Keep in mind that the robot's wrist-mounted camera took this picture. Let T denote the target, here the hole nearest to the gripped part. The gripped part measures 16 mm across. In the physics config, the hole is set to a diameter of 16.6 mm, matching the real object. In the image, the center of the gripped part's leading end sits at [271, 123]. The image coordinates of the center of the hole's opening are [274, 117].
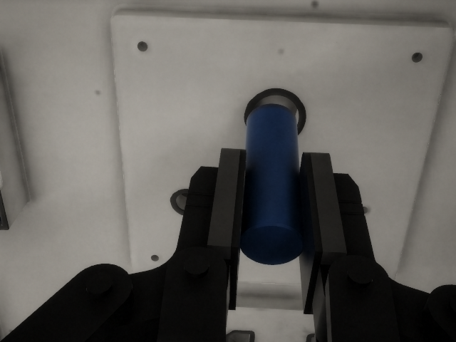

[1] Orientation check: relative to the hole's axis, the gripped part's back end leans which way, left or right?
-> Left

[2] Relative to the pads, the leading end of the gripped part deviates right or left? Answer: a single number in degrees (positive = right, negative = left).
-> 0

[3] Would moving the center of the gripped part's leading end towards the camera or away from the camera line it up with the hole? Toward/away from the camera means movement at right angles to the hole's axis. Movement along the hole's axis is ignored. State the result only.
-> Away

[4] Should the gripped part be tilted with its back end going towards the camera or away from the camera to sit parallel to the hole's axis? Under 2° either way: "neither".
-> Towards

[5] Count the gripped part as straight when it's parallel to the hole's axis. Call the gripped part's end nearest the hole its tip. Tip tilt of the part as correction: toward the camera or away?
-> As correction, the tip should be tilted 12° away from the camera.
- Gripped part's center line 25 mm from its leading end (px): [271, 176]
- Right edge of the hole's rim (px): [299, 115]
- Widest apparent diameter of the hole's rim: 48 px
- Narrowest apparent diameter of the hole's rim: 43 px
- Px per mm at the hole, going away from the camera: 2.6
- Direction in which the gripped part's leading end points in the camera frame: [0.06, -0.67, 0.74]
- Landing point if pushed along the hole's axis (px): [270, 102]
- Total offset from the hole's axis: 0.0060 m
